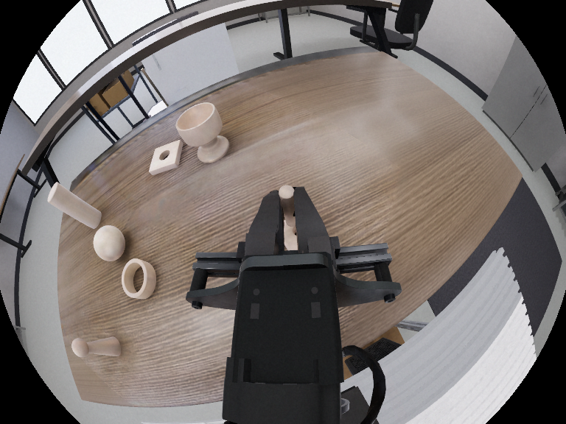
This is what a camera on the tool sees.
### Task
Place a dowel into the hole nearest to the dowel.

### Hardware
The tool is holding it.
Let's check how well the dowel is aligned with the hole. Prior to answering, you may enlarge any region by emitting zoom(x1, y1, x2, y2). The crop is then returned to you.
zoom(240, 170, 340, 270)
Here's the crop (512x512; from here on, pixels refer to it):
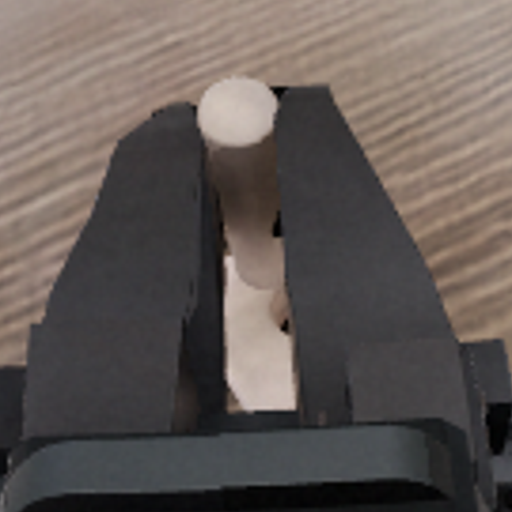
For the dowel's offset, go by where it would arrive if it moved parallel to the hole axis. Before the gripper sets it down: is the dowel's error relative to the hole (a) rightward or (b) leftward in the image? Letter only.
b
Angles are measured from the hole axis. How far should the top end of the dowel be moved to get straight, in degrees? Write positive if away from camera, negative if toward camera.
+2°
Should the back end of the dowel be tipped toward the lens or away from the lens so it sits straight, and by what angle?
Away from the lens, 2°
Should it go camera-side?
Yes.
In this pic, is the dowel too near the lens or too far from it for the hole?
Too far
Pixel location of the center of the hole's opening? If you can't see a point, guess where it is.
(303, 307)
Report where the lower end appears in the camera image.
(264, 262)
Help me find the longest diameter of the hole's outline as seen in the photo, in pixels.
65 px
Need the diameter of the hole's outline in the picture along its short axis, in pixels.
61 px
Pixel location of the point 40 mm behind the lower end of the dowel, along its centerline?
(241, 145)
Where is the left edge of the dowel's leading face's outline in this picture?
(235, 267)
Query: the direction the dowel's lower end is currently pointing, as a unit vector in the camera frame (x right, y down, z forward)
[0.10, 0.39, 0.92]
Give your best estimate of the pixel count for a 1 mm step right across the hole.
6.5
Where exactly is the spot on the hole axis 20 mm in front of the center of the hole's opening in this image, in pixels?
(297, 257)
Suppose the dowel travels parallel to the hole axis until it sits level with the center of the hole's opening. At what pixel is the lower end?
(266, 272)
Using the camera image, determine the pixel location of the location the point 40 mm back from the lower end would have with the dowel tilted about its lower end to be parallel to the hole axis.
(238, 134)
